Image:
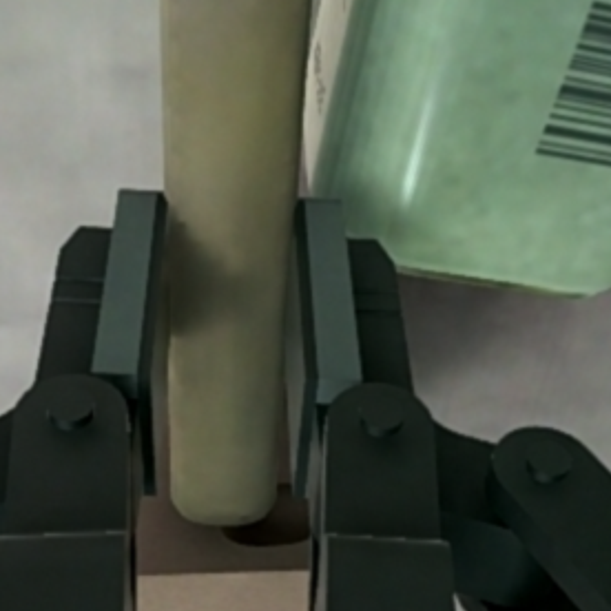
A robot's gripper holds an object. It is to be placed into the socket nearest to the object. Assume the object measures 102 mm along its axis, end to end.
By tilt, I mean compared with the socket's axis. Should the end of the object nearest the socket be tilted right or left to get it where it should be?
right
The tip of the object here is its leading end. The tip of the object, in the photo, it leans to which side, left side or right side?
left
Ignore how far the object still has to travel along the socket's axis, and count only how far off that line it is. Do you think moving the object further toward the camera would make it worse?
No
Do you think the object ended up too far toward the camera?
No
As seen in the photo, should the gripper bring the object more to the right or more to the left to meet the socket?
It should bring it more to the right.
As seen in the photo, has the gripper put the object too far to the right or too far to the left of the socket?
It has put it too far to the left.
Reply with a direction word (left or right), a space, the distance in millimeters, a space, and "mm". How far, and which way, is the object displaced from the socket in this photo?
left 8.1 mm
